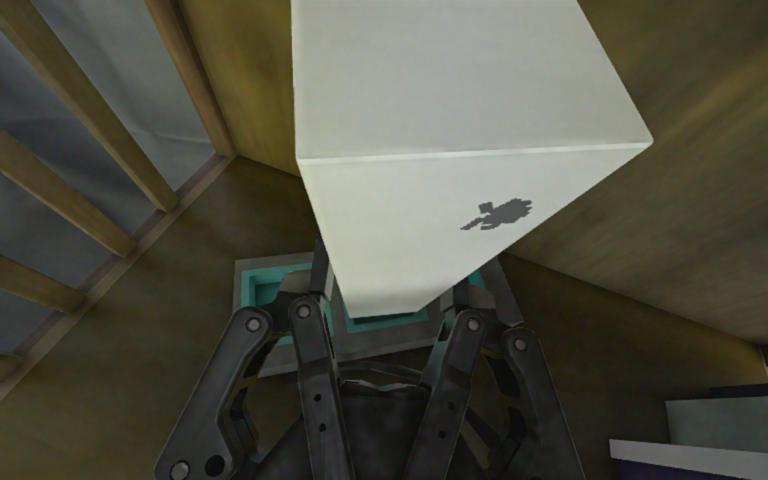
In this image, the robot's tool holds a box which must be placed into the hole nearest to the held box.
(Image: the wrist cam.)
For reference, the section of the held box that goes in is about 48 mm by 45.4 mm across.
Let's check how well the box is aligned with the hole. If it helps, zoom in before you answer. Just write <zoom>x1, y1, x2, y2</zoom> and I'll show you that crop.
<zoom>160, 0, 620, 460</zoom>
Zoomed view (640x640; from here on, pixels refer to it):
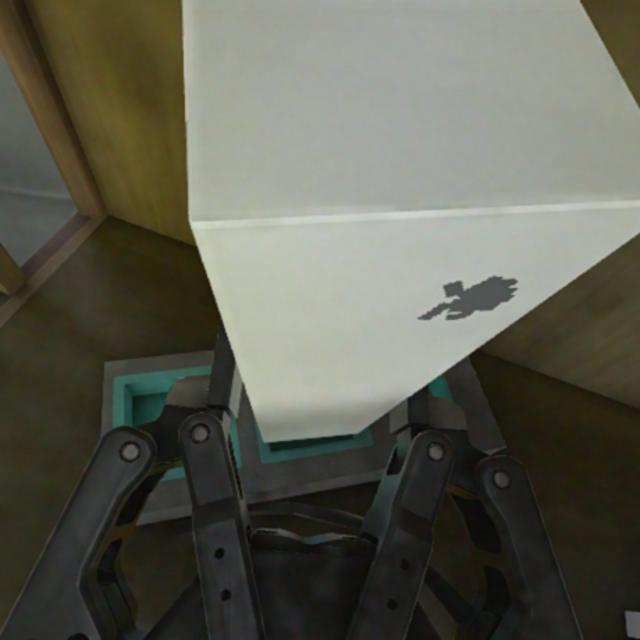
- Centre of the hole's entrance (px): (307,401)
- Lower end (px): (305,392)
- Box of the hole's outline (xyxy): [256, 357, 361, 452]
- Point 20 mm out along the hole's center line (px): (312,386)
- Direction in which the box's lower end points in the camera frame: [-0.07, 0.36, 0.93]
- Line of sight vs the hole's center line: 22 degrees
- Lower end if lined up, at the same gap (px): (309,394)
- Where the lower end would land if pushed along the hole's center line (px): (303,400)

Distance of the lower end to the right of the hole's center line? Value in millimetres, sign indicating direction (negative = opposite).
-2.2

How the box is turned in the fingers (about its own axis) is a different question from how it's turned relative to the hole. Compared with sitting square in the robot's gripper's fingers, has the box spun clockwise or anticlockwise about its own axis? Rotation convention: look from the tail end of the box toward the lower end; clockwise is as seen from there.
Anticlockwise

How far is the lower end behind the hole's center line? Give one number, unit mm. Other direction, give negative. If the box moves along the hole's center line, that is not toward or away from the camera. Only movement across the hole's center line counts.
+0.2

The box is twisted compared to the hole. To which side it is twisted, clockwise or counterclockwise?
Clockwise

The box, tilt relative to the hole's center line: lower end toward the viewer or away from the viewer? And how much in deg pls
10 degrees away
